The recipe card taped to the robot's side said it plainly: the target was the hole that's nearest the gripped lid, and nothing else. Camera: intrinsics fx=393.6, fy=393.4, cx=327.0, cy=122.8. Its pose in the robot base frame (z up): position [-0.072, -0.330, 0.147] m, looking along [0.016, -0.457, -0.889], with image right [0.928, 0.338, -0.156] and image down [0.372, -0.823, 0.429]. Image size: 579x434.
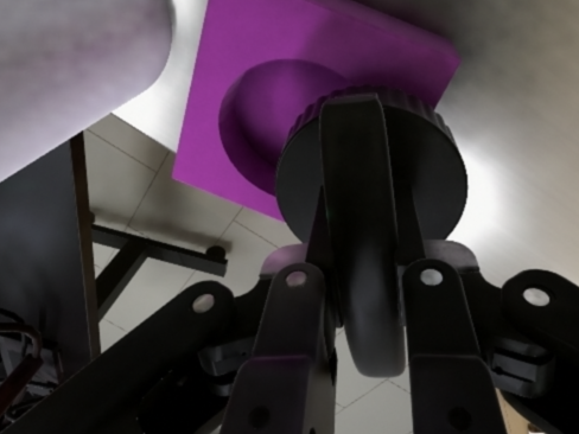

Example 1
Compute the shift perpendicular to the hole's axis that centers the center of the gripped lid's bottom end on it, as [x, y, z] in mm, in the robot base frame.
[-32.0, -6.5, 0.0]
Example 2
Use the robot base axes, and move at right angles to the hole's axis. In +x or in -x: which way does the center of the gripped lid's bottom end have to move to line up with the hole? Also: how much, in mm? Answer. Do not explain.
-x, 32.0 mm
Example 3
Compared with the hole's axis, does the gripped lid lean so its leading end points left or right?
left
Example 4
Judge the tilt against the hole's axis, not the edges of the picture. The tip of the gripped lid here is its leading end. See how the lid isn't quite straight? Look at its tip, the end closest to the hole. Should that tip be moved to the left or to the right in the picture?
Right
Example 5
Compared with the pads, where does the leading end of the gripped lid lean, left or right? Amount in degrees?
0.0°
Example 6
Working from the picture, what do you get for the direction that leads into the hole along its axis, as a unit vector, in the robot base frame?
[0.00, 0.00, -1.00]
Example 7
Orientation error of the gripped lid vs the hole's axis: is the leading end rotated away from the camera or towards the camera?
away
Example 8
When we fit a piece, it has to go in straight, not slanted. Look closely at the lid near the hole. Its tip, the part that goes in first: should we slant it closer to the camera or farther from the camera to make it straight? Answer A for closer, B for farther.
A
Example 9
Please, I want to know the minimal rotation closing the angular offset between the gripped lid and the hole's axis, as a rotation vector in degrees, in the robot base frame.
[4, -2, 0]
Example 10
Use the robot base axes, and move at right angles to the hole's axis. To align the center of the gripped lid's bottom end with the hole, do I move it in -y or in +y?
-y
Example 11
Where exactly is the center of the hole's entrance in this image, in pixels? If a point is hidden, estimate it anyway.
(295, 136)
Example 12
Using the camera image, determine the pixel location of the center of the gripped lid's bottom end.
(368, 165)
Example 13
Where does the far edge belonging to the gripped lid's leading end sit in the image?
(345, 231)
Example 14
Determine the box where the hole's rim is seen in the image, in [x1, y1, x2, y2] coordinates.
[218, 59, 377, 202]
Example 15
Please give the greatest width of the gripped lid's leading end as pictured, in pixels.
173 px
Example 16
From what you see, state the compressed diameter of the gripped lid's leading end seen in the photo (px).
151 px
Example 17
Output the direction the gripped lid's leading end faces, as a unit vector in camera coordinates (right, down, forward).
[0.09, -0.38, 0.92]
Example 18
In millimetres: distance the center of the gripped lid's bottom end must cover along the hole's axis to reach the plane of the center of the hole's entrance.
10.8 mm
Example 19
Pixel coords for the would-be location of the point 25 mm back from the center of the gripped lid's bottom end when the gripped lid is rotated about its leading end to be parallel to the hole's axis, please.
(363, 203)
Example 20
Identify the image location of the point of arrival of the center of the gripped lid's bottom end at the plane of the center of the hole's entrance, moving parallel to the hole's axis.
(370, 152)
